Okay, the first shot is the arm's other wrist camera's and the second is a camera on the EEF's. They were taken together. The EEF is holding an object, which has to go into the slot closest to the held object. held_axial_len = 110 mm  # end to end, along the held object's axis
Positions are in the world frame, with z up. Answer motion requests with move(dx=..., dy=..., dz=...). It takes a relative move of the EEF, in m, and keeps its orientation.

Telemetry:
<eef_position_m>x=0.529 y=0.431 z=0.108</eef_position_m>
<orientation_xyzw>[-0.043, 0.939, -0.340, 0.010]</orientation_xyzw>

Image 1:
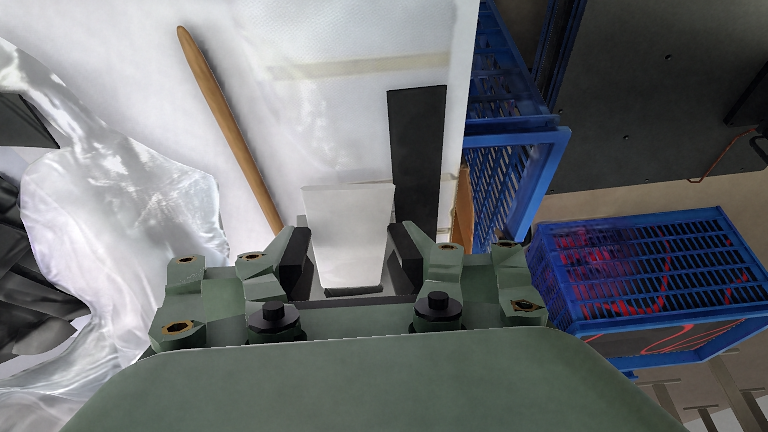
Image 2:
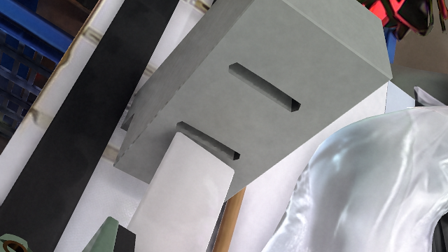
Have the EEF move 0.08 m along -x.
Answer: move(dx=-0.080, dy=0.000, dz=0.000)
